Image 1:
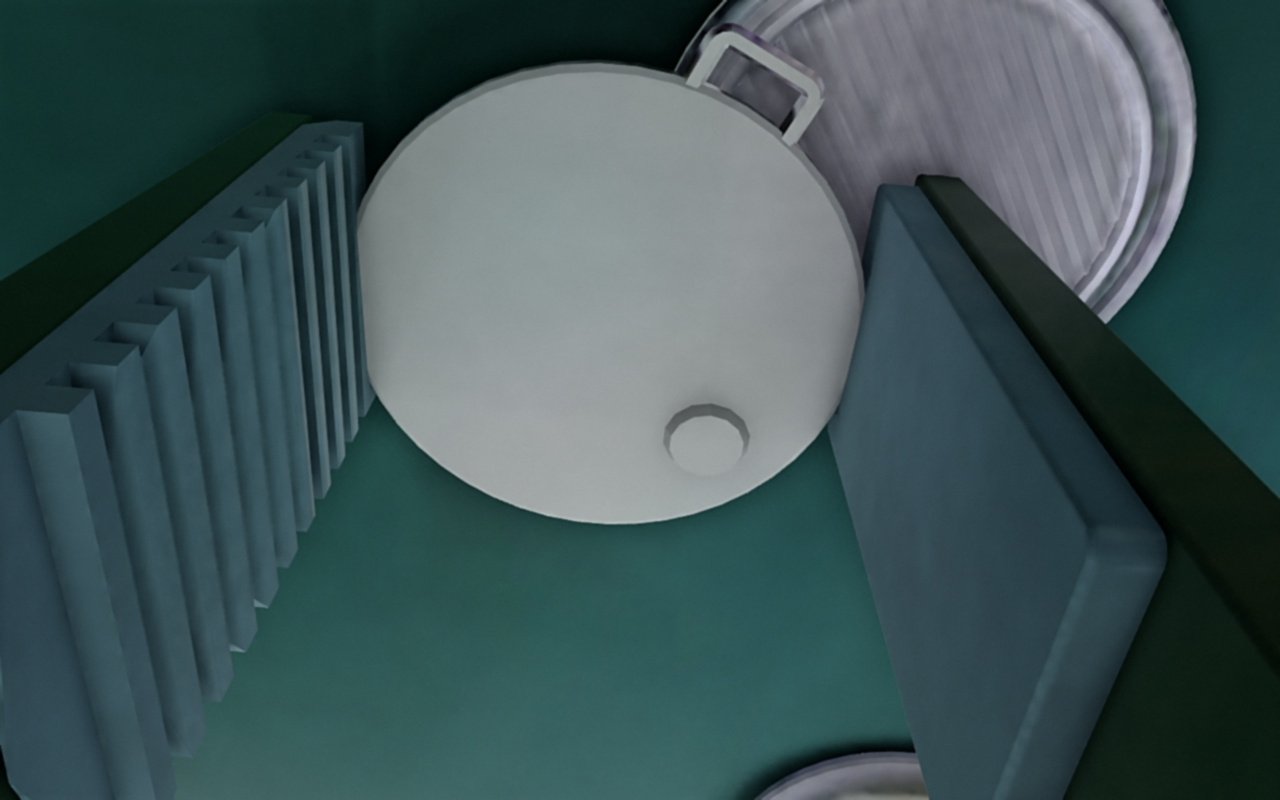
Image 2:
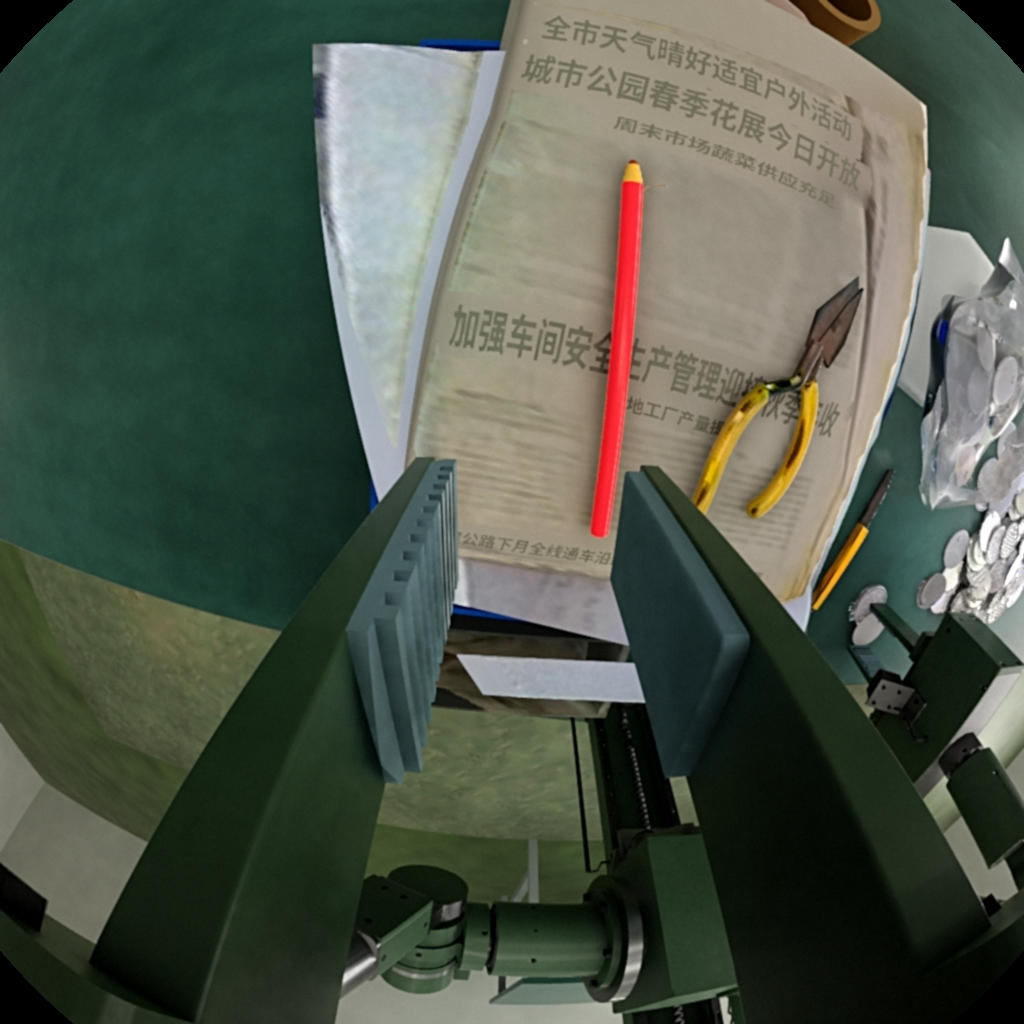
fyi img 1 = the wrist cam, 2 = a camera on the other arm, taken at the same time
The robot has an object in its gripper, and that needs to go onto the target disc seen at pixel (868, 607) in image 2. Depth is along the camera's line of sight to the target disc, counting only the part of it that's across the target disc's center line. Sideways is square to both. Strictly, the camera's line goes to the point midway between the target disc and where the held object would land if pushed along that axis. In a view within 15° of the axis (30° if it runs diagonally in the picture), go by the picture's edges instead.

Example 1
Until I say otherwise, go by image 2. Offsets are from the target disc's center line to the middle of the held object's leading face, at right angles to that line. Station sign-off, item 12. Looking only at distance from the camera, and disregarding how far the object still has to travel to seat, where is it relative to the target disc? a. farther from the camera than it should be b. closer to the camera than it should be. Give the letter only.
a
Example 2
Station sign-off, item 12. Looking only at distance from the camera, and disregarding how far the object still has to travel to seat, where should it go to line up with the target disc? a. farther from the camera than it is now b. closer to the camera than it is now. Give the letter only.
b
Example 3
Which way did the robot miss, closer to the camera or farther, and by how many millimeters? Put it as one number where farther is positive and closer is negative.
+20.7 mm
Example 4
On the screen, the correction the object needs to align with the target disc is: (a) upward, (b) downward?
(a) upward
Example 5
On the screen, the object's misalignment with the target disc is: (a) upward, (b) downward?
(b) downward
